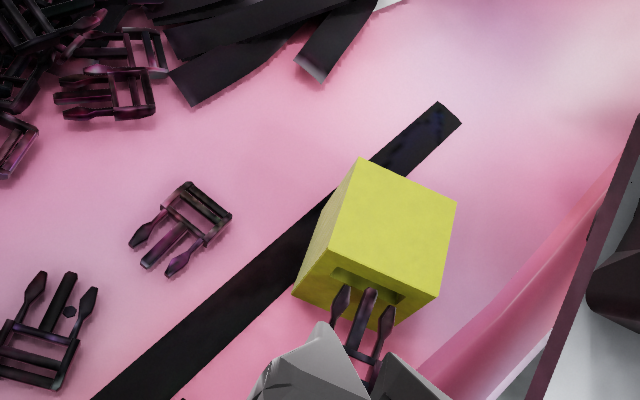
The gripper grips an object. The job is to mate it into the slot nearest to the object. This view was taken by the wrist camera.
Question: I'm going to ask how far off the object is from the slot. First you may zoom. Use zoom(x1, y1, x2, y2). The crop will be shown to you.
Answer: zoom(290, 220, 470, 400)
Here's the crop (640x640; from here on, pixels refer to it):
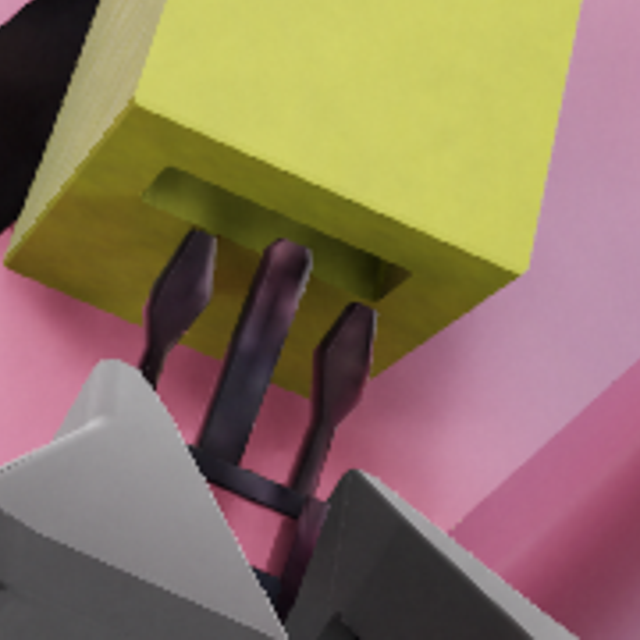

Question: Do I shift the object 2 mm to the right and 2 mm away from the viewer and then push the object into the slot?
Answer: No. That move goes the wrong way. Swing the object's tail end 5° to the right and 16° toward the viewer, pivoting on its leading end. Move the object 2 mm to the left and 2 mm away from the viewer. Then guide it straight in.

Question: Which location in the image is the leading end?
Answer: [292, 245]

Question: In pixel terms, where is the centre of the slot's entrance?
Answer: [274, 235]

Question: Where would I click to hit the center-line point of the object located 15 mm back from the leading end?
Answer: [235, 400]

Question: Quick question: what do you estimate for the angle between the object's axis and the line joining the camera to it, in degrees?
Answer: 79°

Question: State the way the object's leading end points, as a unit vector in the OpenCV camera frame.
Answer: [0.37, -0.88, 0.30]

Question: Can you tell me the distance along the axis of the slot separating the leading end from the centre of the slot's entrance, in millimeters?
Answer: 1 mm

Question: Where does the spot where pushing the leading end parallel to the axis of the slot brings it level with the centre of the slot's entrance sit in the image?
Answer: [295, 234]

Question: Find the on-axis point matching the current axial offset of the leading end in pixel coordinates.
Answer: [271, 246]
